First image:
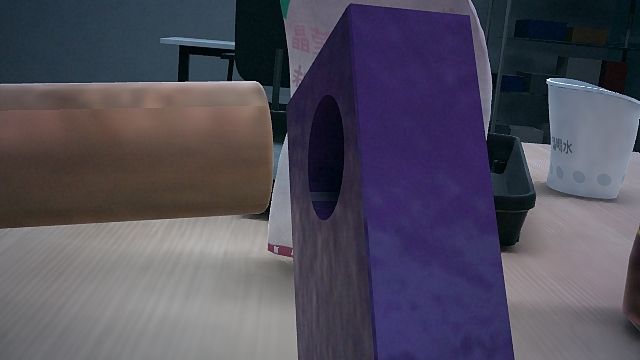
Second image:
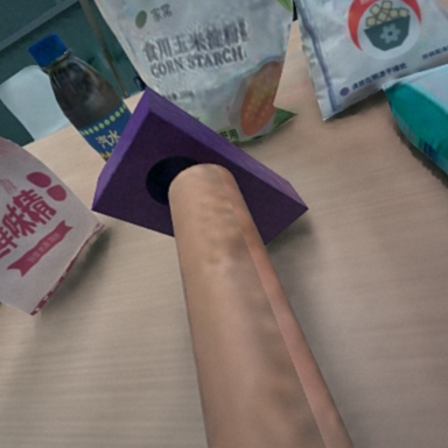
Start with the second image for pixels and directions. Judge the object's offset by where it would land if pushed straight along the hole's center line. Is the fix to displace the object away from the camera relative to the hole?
Yes
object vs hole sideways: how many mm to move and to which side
10 mm, left
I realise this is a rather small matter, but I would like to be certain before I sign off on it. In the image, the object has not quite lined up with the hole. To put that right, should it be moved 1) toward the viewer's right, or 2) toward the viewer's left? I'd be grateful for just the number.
2
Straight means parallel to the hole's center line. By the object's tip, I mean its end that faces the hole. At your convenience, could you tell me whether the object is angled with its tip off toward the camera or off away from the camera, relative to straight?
Toward
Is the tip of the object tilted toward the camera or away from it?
toward
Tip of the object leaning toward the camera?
Yes
